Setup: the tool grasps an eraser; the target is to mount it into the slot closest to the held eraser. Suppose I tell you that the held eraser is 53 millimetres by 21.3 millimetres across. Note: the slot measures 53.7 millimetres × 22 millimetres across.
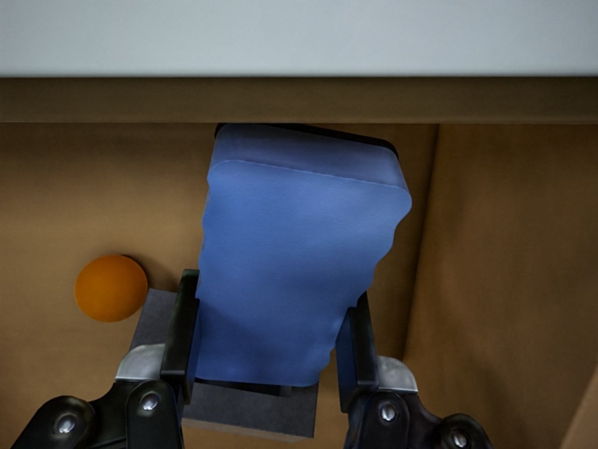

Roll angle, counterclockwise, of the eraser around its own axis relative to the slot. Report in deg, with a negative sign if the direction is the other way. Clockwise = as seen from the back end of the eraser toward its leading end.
5
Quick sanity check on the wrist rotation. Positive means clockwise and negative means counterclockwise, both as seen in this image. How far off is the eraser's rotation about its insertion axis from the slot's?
-5°
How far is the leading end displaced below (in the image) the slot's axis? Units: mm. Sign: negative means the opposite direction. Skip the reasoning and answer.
4
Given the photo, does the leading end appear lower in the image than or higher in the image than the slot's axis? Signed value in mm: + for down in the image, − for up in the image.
4
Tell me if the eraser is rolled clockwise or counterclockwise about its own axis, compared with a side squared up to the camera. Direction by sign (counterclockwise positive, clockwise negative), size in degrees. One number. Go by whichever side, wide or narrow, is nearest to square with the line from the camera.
12
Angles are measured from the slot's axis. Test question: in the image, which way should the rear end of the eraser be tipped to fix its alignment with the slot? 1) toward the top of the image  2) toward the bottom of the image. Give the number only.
2
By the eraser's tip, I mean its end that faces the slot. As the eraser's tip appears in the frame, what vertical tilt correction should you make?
Tip tilted up
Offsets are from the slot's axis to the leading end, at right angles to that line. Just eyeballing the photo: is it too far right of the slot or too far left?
It's too far right.
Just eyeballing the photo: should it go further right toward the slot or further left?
It should go further left.
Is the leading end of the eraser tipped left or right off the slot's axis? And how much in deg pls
1° left
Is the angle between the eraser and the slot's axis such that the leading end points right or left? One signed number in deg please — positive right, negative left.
-1
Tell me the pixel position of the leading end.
[254, 359]
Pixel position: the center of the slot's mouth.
[241, 365]
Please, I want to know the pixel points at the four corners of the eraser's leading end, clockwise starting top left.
[202, 332], [306, 342], [308, 388], [194, 379]
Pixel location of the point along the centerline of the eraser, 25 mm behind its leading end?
[264, 326]
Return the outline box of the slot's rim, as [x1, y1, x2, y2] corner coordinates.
[180, 334, 296, 398]
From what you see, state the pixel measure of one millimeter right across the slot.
2.0
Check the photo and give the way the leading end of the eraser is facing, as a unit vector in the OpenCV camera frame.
[-0.22, 0.72, 0.66]
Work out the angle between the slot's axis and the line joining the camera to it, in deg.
12
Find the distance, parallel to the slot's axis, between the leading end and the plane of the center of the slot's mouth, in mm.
Unclear from nearly end-on: roughly 17 to 40 mm. A look from the side would settle it.
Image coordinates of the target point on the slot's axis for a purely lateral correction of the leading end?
[248, 350]
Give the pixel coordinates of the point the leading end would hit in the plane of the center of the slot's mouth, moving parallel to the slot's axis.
[246, 373]
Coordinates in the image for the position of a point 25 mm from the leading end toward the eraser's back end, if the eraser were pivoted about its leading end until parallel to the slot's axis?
[262, 345]
